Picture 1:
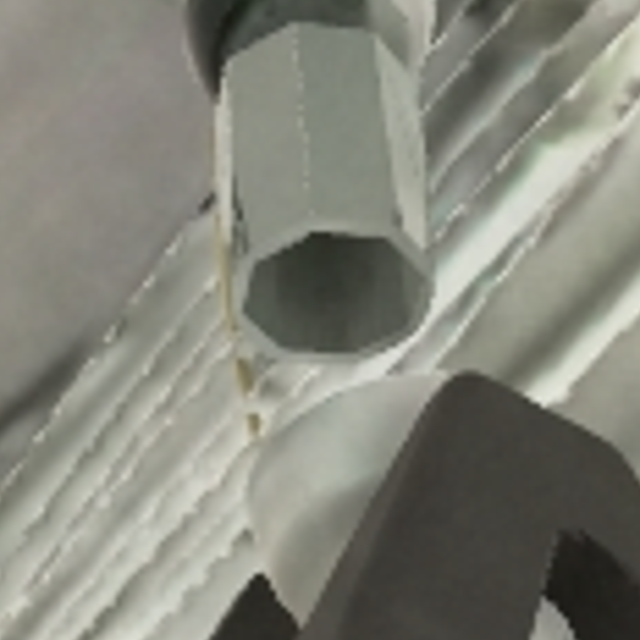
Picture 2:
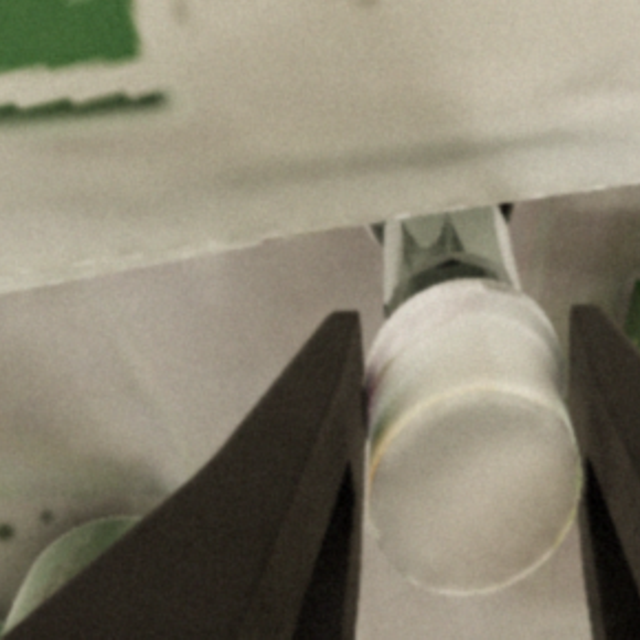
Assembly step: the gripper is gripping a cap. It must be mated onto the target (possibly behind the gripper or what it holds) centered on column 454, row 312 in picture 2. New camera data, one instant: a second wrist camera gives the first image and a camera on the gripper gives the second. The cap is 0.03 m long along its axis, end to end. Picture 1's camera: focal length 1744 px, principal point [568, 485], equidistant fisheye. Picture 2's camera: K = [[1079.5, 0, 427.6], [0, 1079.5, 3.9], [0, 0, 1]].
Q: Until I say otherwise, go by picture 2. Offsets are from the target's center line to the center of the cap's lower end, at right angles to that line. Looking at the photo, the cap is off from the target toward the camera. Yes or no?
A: Yes

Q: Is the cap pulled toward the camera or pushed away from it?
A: pulled

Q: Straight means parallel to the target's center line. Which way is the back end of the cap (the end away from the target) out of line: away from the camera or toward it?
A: Toward it
